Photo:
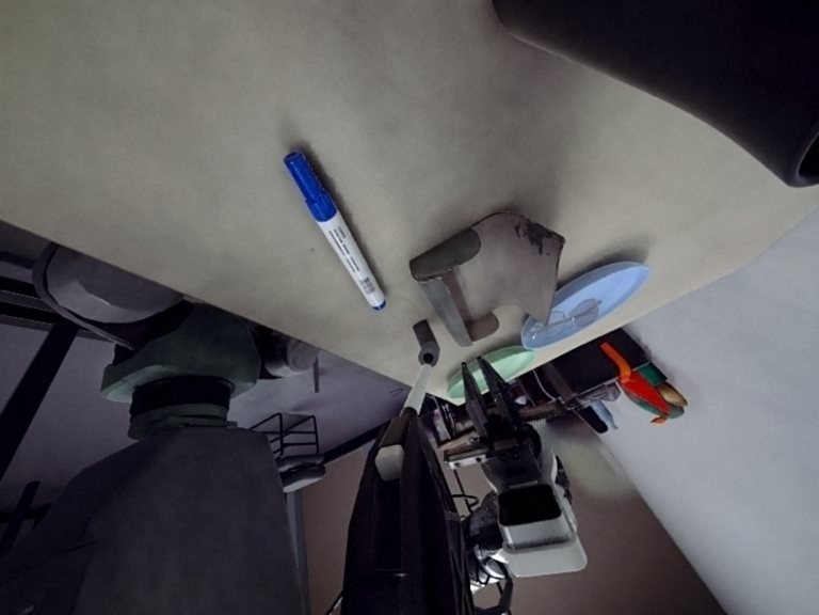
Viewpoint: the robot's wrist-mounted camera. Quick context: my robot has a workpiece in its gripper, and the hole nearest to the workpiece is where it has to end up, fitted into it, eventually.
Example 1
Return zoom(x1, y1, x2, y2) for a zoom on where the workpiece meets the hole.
zoom(380, 310, 490, 420)
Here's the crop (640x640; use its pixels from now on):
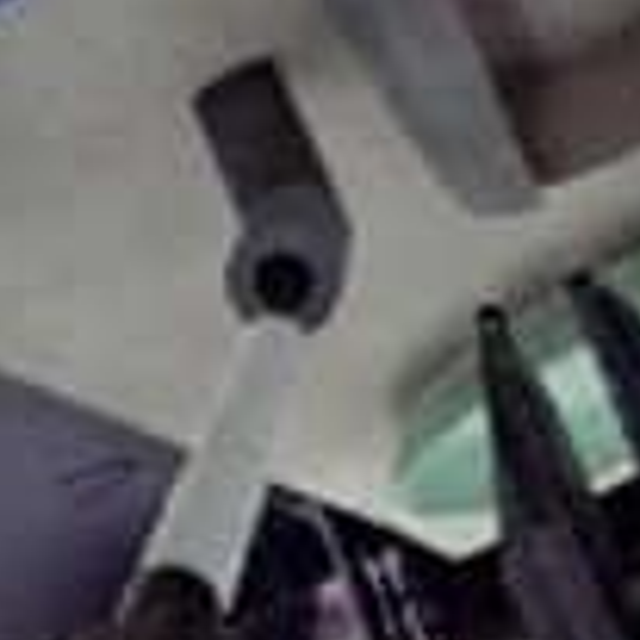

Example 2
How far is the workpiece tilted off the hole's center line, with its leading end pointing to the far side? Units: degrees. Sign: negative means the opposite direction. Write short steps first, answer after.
If it were straight, the workpiece would be seen about 18° from end-on
It's seen about 23° from end-on
Its tail end leans 23 - 18 = 5° to the far side, so its leading end points to the near side
Final answer: -5

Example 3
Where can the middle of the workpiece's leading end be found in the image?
(280, 332)

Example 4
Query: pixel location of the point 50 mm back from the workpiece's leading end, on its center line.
(216, 500)

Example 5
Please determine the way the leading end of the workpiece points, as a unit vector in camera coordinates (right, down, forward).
[0.21, -0.14, 0.97]

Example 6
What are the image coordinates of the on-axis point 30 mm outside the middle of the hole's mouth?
(261, 338)

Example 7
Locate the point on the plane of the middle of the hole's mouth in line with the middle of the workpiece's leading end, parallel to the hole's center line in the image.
(295, 288)

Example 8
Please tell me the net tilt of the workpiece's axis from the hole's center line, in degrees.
5°
